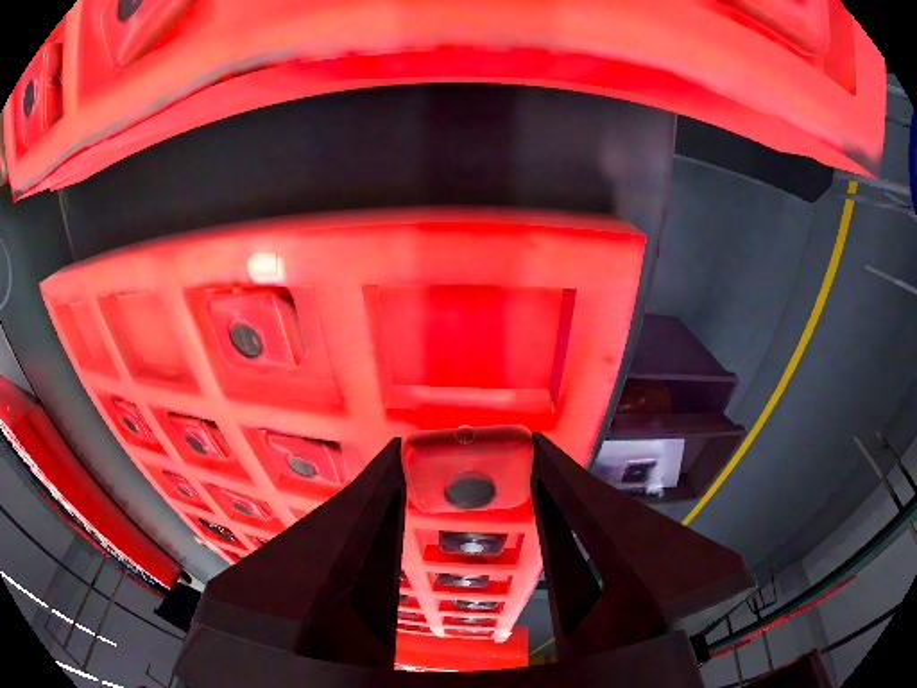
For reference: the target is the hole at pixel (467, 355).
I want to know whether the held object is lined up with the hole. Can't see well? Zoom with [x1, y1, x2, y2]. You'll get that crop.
[250, 240, 620, 610]
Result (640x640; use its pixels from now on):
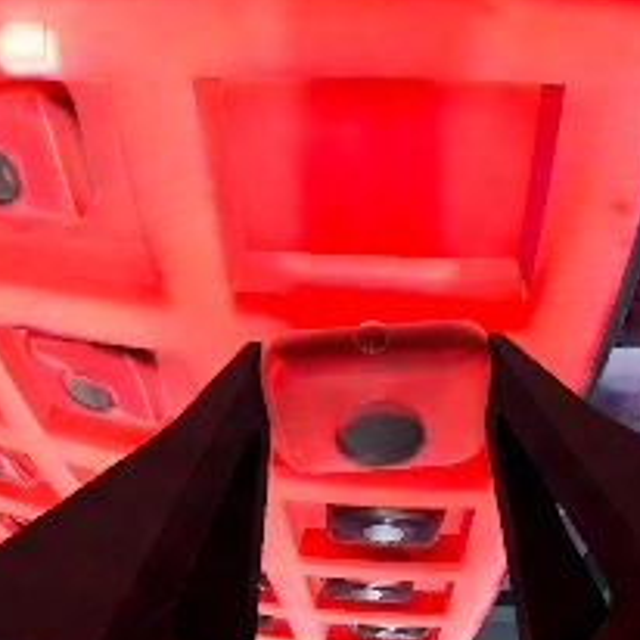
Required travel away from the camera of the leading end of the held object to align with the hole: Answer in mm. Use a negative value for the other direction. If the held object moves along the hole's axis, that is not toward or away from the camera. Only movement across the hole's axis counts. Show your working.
Leading end at (377,387), hole at (376,200)
Gap along the axis ≈ 16.5 mm
Pushed straight in, it lands at (381,326)
Its miss has a component of 124.7 px away from the camera
Scale that way ≈ 3.89 px/mm
Offset = 124.7 / 3.89 = 32.1 mm
Answer: -32.1
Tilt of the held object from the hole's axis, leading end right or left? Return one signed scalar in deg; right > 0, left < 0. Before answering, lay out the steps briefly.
Leading end at (377,387)
10 mm back along its center line: (379,427)
If it were straight, that would be at (374,430)
The difference has a component of 5.0 px right
At about 5.56 px/mm, that's 5.0 / 5.56 = 0.9 mm
Its rear end leans asin(0.9 / 10) = 5° that way, so its leading end points left
Answer: -5
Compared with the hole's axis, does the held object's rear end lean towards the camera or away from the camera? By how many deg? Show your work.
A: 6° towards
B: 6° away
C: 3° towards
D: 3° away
Leading end at (377,387)
10 mm back along its center line: (379,427)
If it were straight, that would be at (374,430)
The difference has a component of 3.0 px towards the camera
At about 3.05 px/mm, that's 3.0 / 3.05 = 1.0 mm
Its rear end leans asin(1.0 / 10) = 6° that way, so its leading end points away from the camera
Answer: A
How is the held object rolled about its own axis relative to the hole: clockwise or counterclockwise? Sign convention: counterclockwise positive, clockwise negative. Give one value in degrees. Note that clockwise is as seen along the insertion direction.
4
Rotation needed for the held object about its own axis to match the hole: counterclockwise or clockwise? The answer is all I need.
Clockwise
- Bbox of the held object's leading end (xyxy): [255, 310, 488, 447]
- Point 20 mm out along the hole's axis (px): (369,274)
